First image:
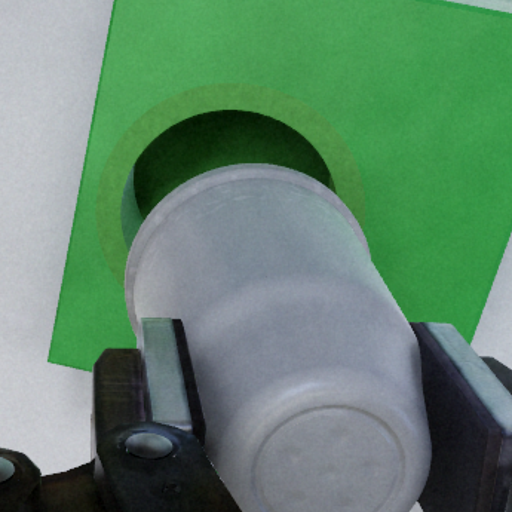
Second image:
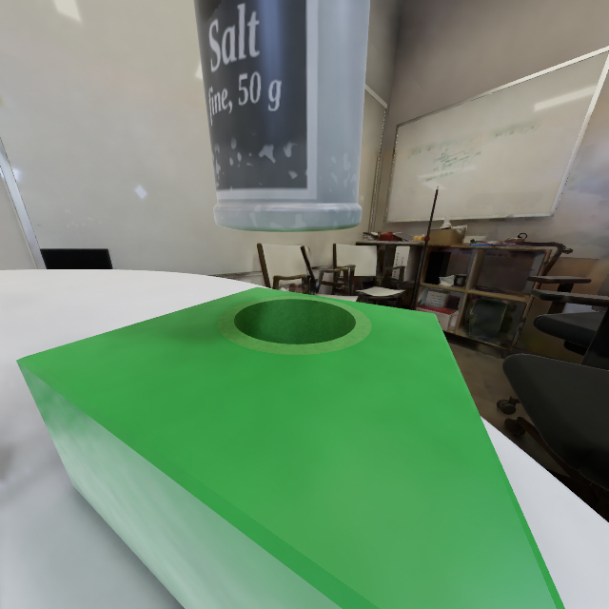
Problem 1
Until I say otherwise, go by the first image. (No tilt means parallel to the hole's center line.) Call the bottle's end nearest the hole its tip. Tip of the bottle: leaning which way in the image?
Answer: Left

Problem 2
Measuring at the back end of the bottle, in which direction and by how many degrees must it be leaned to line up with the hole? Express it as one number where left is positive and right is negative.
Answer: +9°

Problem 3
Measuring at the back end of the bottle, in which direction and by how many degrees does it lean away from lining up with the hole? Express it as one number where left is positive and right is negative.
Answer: -9°

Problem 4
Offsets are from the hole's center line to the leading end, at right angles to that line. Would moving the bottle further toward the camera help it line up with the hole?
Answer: Yes

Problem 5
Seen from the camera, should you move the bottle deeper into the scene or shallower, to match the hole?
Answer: Shallower

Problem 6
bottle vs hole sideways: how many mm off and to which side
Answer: 3.9 mm, right
